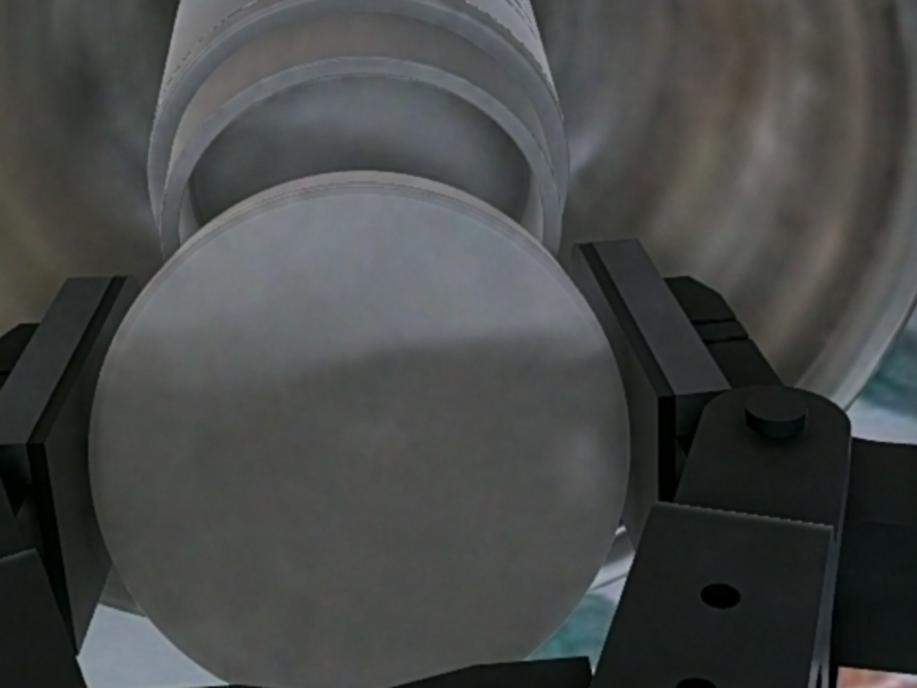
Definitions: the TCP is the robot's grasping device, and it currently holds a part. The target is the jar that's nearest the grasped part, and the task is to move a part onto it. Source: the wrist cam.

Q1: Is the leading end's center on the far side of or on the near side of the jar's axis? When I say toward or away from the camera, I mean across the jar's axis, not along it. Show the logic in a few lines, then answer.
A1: Leading end at [362, 419], jar at [362, 236]
Gap along the axis ≈ 14.9 mm
Pushed straight on, it lands at [360, 330]
Its miss has a component of 93.2 px to the far side
Scale that way ≈ 7.56 px/mm
Offset = 93.2 / 7.56 = 12.3 mm
Final answer: Far side
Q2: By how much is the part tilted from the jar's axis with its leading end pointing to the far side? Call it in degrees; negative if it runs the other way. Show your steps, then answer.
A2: Leading end at [362, 419]
10 mm back along its center line: [361, 447]
If it were straight, that would be at [364, 488]
The difference has a component of 34.3 px to the near side
At about 7.99 px/mm, that's 34.3 / 7.99 = 4.3 mm
Its tail end leans asin(4.3 / 10) = 25° that way, so its leading end points to the far side
Final answer: 25
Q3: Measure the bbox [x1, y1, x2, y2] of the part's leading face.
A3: [111, 171, 611, 663]
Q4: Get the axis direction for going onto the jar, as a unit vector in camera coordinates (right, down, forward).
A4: [-0.06, -0.48, 0.88]
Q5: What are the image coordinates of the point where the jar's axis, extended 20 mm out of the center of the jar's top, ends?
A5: [366, 353]
